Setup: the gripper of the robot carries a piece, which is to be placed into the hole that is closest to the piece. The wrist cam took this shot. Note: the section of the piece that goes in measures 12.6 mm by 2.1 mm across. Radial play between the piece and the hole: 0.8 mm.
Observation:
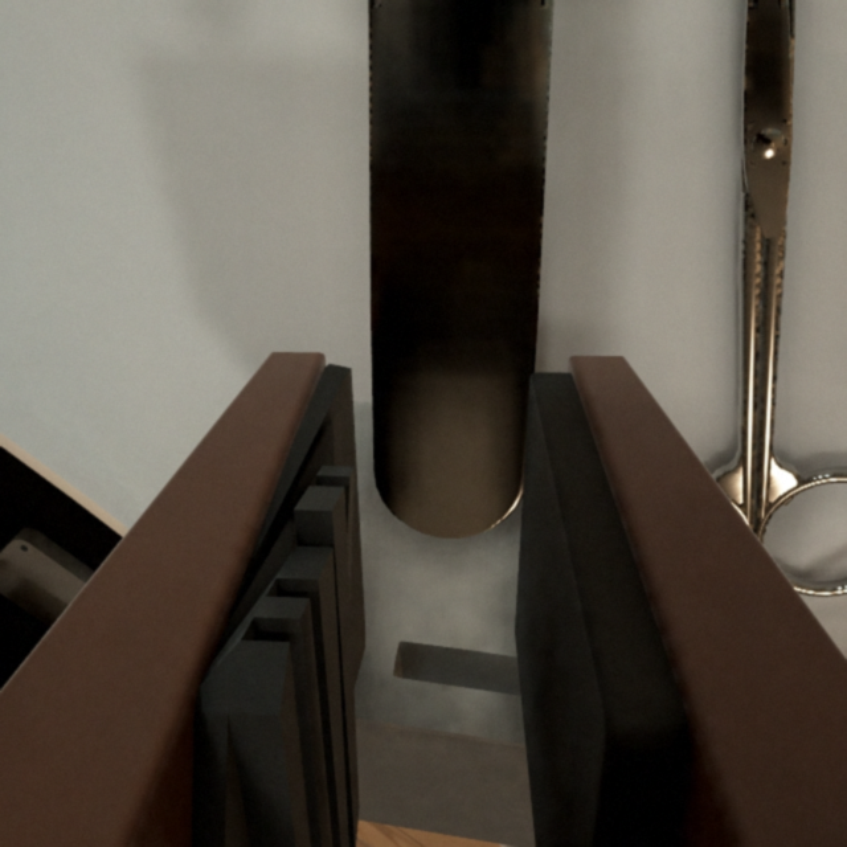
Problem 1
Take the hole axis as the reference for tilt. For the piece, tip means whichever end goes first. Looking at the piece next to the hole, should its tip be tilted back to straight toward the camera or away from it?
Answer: Its tip should be tilted back away from the camera.
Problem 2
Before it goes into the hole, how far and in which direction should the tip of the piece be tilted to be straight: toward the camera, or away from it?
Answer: 24° away from the camera
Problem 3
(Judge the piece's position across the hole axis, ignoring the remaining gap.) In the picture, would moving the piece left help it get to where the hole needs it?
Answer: No
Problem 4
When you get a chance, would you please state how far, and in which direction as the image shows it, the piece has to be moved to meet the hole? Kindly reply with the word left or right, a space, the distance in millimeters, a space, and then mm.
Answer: right 2.2 mm
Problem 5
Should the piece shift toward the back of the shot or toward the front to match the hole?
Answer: Toward the front
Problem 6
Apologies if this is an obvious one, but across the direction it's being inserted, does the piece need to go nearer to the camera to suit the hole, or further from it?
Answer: nearer
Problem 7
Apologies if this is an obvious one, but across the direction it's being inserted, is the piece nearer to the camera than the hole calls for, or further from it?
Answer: further
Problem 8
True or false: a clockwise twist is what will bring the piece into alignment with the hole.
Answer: True
